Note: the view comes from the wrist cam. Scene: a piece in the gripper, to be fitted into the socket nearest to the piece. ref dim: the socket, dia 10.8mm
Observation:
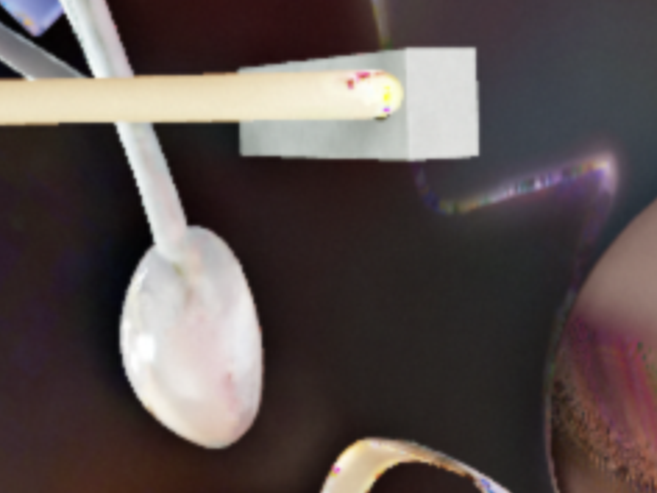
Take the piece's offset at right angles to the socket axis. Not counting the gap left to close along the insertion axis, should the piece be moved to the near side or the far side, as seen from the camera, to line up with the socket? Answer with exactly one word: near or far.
far

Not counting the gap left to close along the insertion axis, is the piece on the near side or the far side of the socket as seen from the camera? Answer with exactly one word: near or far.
near
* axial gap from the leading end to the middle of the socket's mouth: 0 mm

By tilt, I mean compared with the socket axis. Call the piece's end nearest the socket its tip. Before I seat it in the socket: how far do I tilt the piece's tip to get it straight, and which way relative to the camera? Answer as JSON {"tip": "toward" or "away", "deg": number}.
{"tip": "away", "deg": 3}
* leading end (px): (399, 93)
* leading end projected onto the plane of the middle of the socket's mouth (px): (400, 93)
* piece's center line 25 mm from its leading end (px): (285, 96)

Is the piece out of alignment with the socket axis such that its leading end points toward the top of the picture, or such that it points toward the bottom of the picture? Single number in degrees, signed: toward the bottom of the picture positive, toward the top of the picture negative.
0
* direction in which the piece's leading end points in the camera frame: [0.91, -0.01, 0.41]
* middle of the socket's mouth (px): (380, 95)
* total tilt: 3°
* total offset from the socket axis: 8 mm
